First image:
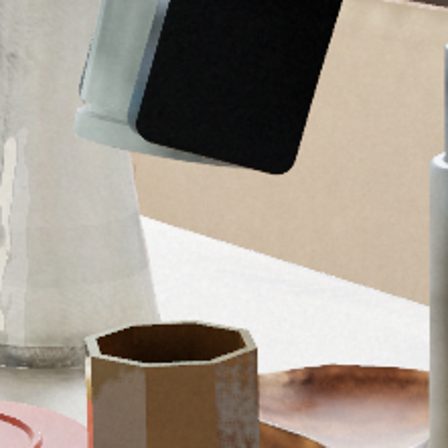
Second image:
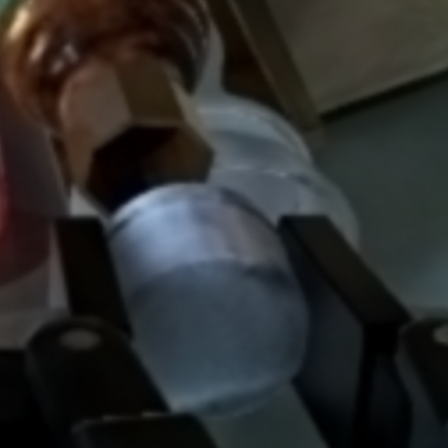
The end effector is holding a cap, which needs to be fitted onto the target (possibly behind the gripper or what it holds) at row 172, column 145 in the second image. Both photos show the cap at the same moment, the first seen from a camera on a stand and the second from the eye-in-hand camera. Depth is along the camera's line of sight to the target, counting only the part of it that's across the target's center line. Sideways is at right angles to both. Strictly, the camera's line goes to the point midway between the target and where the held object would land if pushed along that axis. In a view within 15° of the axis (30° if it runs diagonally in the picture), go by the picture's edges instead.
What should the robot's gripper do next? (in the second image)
Tilt the cap's back end 12.4° away from the camera, pivoting on its leading end. Shift the cap 1 mm left and 2 mm away from the camera. Then slide it straight on.
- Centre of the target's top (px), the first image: [170, 342]
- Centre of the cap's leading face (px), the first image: [182, 150]
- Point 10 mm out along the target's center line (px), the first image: [169, 271]
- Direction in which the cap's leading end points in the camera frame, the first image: [-0.16, 0.98, 0.15]
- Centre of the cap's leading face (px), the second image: [184, 267]
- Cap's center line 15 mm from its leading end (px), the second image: [203, 323]
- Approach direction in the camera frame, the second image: [-0.07, -0.60, 0.79]
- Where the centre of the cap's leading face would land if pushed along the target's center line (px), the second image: [148, 162]
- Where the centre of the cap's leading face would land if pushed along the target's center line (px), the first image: [186, 342]

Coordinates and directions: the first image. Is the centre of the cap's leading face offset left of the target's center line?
No

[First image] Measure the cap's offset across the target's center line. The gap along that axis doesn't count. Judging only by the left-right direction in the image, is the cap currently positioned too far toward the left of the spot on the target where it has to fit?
No
